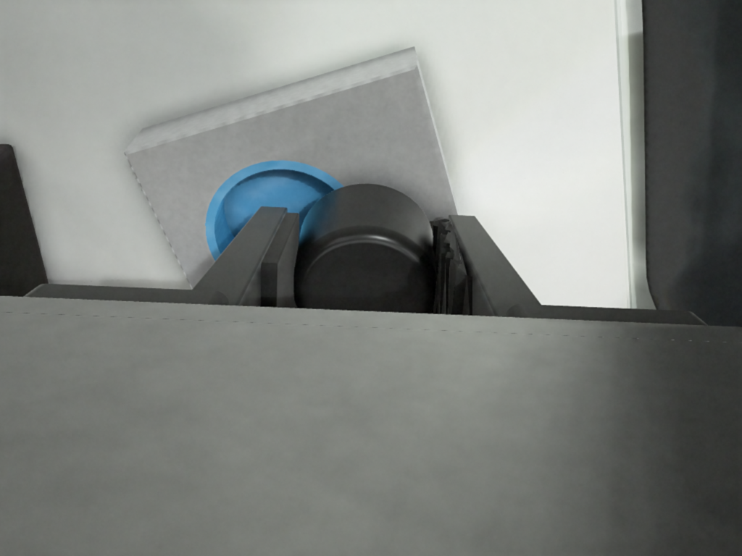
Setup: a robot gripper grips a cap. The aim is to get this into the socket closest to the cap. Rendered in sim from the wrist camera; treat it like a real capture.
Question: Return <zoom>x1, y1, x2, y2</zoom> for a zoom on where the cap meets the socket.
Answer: <zoom>140, 0, 580, 440</zoom>
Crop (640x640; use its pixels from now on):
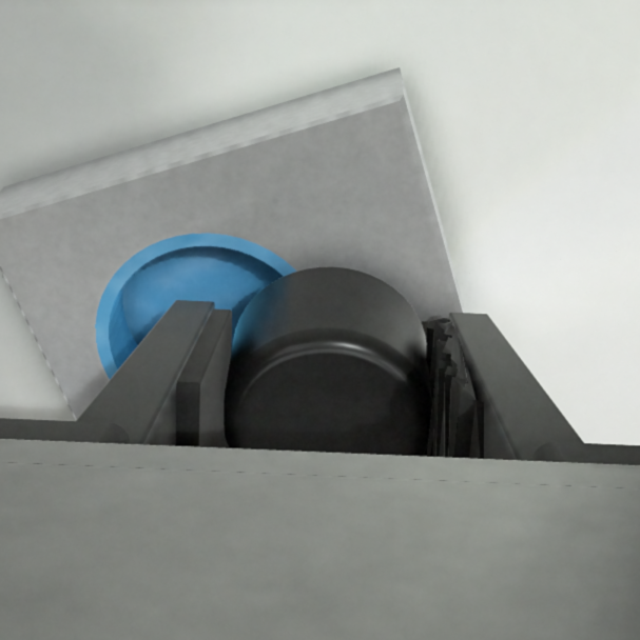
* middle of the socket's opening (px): (211, 341)
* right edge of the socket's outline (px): (313, 356)
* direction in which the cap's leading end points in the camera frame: [0.01, -0.56, 0.83]
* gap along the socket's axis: 2.9 mm
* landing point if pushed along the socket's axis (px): (330, 344)

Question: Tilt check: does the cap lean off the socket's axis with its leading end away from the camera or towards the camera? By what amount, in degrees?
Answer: 3 degrees towards

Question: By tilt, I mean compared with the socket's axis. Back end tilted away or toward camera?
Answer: away

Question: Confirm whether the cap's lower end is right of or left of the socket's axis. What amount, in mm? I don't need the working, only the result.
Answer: 20.9 mm right

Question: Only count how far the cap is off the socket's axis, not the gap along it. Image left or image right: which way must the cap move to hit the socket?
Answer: Image left
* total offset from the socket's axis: 21.1 mm
